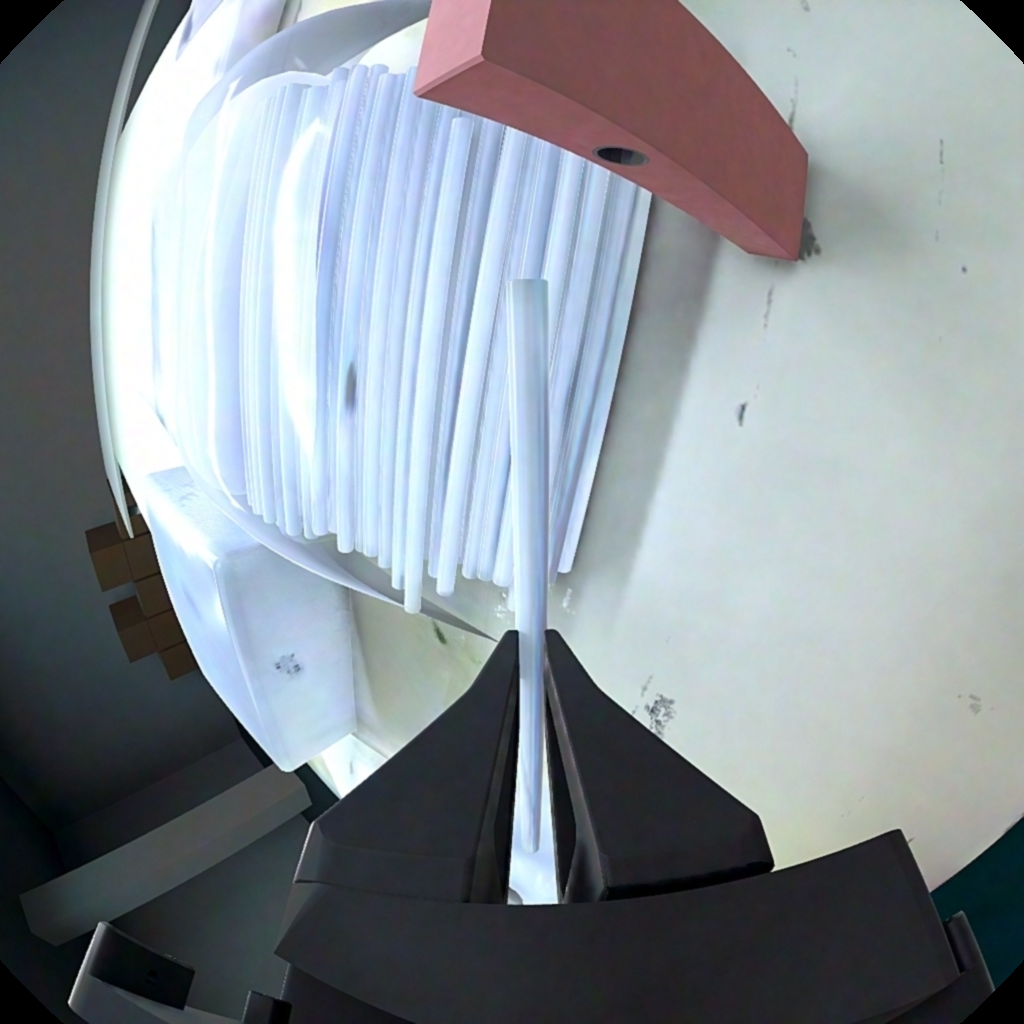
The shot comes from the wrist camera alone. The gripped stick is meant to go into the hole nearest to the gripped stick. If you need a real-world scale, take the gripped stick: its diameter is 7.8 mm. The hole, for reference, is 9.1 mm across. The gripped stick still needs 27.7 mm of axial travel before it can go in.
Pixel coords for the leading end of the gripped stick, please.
[527, 279]

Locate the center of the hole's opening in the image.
[620, 156]

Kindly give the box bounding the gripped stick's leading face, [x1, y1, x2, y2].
[506, 278, 548, 280]

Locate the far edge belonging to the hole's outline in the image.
[618, 163]

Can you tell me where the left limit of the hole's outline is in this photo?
[596, 152]

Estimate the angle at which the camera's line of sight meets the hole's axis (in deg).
70°

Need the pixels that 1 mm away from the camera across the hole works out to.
1.7

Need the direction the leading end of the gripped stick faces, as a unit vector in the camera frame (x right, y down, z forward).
[-0.03, -0.90, -0.43]

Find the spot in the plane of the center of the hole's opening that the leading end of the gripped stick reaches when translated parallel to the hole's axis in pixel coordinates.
[546, 142]

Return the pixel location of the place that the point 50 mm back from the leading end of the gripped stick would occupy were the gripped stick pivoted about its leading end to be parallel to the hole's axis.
[496, 525]

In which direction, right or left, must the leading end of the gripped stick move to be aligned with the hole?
right

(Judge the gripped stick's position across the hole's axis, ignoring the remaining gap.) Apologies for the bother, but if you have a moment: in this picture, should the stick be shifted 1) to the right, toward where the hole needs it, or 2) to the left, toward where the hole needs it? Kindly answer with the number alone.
1

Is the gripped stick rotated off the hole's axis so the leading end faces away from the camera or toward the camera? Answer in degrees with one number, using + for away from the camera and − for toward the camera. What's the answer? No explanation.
-1

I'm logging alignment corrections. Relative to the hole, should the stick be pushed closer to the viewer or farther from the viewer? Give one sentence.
It should be pushed farther from the viewer.

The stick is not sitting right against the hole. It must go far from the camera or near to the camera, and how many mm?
Far from the camera, by 2.0 mm.

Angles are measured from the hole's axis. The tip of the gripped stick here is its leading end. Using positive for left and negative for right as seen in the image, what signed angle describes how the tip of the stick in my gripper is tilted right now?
8°
